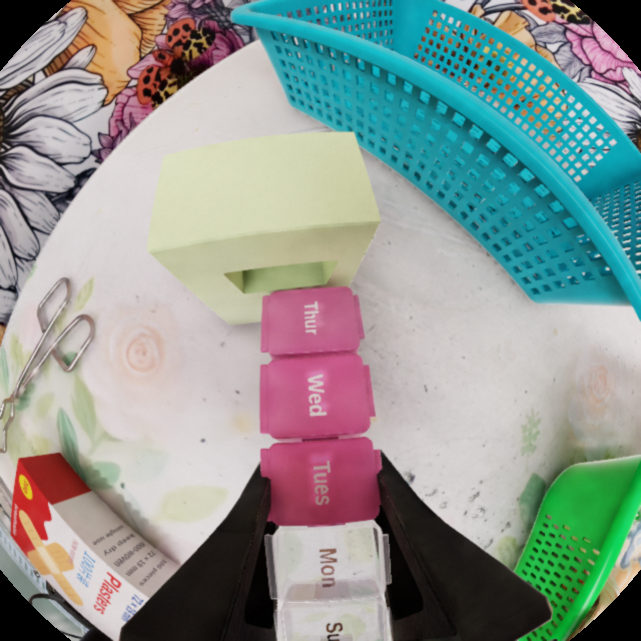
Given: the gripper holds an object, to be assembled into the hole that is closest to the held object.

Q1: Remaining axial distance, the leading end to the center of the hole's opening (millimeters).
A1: 5.3 mm

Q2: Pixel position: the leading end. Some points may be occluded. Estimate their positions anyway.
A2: [311, 303]

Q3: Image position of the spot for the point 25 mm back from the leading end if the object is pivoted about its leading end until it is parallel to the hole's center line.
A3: [319, 361]

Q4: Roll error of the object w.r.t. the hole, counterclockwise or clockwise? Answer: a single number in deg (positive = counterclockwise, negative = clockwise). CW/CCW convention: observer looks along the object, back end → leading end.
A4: 3.4

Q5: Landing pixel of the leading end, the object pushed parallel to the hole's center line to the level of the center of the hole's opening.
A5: [310, 291]

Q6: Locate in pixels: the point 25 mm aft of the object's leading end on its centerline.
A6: [315, 357]

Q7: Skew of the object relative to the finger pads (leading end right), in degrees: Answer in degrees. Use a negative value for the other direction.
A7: -0.8

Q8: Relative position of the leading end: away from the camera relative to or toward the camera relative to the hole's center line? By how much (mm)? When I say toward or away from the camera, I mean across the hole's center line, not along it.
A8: away, 19.2 mm

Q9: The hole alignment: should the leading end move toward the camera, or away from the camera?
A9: toward

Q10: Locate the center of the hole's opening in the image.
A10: [282, 278]

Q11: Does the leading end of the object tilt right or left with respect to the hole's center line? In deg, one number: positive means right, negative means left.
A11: 4.0

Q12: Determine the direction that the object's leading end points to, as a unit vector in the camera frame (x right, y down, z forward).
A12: [-0.07, -0.87, 0.49]

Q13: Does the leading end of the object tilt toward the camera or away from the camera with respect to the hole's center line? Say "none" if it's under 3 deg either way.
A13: away

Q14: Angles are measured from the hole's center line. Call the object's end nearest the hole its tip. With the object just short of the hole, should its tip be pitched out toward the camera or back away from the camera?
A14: Out toward the camera

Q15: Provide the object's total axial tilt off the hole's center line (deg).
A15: 17.8 deg

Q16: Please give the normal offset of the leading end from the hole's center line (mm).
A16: 21.8 mm
